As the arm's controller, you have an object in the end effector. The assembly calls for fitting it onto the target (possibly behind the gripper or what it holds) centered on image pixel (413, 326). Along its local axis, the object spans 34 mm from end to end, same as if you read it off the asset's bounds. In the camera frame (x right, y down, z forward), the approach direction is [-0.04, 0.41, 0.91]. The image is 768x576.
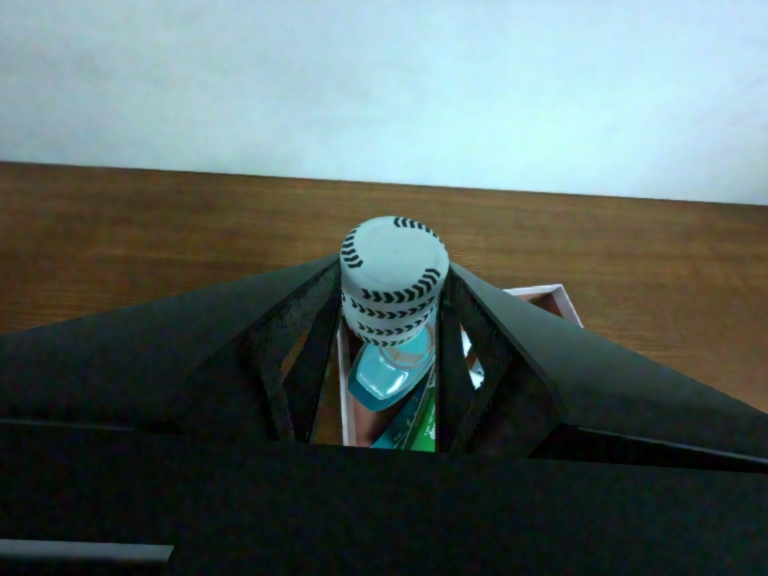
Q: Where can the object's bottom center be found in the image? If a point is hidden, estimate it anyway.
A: [385, 308]
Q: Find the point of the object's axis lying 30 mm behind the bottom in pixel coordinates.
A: [394, 259]
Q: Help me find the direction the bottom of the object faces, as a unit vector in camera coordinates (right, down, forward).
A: [-0.07, 0.54, 0.84]
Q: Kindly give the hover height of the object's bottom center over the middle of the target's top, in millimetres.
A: 10.6 mm
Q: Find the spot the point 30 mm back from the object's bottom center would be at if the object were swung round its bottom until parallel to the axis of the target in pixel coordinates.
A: [391, 272]
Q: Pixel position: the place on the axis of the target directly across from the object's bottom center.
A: [417, 318]
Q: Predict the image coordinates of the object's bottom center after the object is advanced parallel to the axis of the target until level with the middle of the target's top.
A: [384, 316]
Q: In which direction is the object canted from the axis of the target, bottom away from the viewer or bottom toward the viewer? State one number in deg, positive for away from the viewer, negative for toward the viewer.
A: -9
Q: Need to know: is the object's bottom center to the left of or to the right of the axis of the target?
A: left
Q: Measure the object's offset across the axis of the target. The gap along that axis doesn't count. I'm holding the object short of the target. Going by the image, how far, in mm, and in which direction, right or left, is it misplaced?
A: 12.9 mm, left
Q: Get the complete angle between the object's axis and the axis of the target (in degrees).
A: 9 degrees
